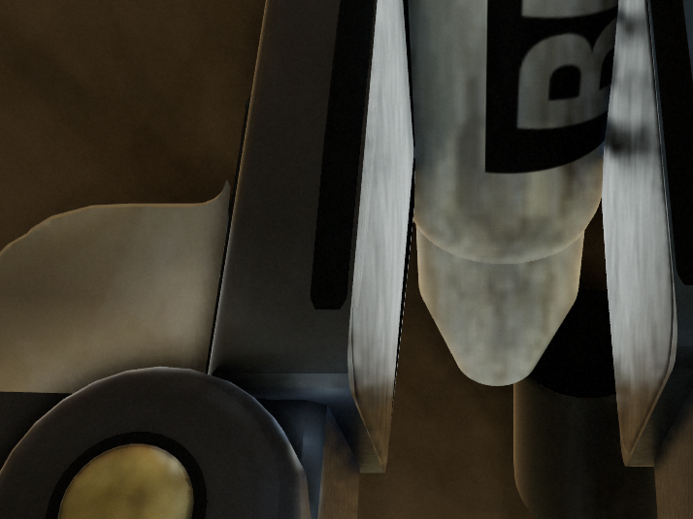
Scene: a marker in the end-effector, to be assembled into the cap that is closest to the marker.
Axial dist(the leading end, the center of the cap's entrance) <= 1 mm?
No
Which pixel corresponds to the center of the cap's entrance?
(587, 342)
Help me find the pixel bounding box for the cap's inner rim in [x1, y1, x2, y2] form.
[516, 290, 660, 400]
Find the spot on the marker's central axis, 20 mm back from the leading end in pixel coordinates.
(501, 192)
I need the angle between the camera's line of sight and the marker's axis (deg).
42 deg
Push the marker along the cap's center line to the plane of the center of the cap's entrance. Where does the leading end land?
(500, 382)
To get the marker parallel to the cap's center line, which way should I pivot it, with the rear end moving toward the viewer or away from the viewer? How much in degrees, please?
Toward, 1 deg
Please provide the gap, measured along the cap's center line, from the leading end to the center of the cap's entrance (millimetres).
4.5 mm
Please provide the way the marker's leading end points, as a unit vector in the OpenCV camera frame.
[-0.01, 0.78, 0.63]
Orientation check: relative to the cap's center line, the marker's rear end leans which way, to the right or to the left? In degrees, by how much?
Right, 7 deg
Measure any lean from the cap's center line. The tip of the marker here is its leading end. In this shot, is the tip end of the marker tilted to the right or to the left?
It's tilted to the left.
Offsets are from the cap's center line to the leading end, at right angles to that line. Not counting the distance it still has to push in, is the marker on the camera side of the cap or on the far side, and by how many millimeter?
On the camera side, 4.2 mm.
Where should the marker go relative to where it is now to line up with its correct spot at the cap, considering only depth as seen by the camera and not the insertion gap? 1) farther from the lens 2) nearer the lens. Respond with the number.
1
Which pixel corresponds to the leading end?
(496, 353)
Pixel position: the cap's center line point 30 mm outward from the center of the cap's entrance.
(573, 100)
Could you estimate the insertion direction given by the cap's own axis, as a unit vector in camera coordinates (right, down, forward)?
[0.11, 0.76, 0.64]
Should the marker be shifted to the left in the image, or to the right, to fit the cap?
It should be shifted to the right.
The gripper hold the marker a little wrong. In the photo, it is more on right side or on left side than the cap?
Left side
